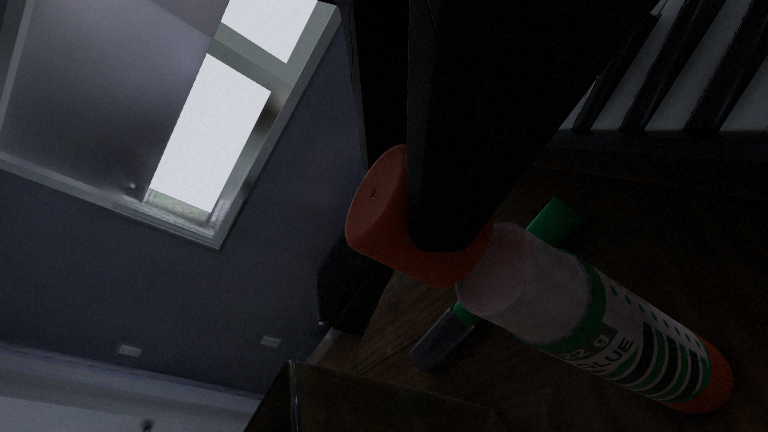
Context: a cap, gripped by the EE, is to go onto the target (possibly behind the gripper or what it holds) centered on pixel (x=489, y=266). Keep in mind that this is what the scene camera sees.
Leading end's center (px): [452, 236]
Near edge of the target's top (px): [525, 287]
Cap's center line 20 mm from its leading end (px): [385, 200]
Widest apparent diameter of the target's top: 100 px
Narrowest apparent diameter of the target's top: 72 px
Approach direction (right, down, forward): [0.81, 0.43, 0.40]
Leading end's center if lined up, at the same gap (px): [465, 253]
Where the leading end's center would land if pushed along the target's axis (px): [475, 249]
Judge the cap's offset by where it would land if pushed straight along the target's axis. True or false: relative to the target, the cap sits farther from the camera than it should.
True
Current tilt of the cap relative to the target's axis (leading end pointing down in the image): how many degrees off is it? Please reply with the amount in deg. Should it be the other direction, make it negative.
-0.4
